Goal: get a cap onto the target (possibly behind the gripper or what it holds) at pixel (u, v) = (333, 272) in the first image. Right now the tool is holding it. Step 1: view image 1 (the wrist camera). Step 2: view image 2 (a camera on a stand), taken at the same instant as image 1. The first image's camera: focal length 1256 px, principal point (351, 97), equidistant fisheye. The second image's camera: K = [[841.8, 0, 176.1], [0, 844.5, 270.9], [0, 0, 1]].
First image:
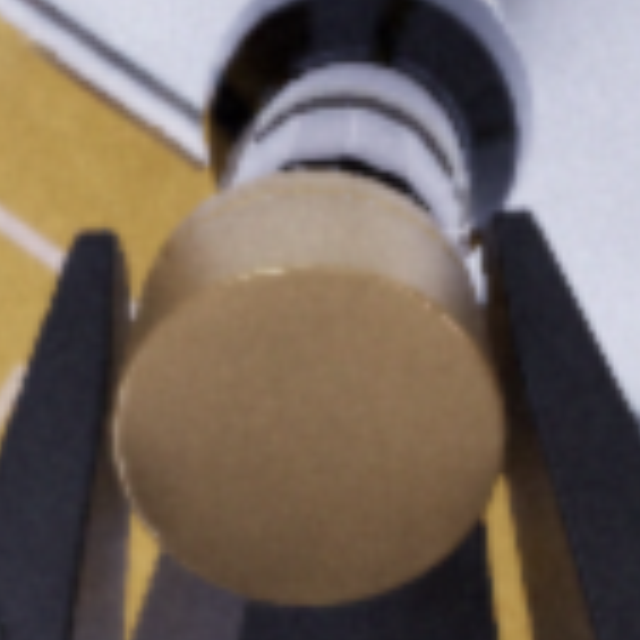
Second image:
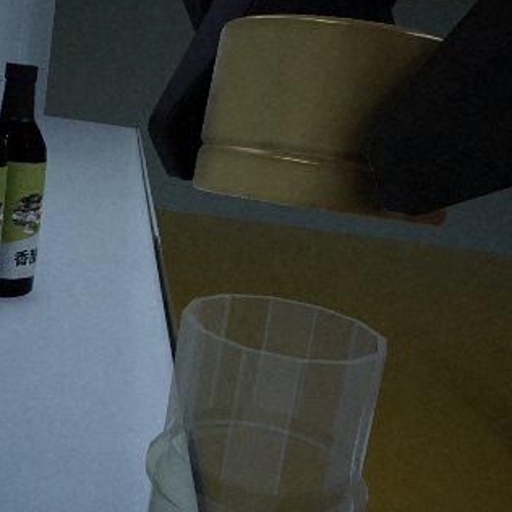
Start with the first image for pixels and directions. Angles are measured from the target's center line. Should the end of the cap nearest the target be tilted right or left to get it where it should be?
right
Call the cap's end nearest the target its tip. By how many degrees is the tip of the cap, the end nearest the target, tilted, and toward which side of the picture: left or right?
6.3° to the left
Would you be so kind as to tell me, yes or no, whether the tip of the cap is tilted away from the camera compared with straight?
No
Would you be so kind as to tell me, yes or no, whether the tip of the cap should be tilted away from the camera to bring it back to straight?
Yes
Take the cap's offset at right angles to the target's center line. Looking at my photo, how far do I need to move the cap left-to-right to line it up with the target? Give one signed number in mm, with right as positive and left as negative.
+1.5 mm
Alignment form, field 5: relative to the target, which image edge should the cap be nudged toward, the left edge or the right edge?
Right edge
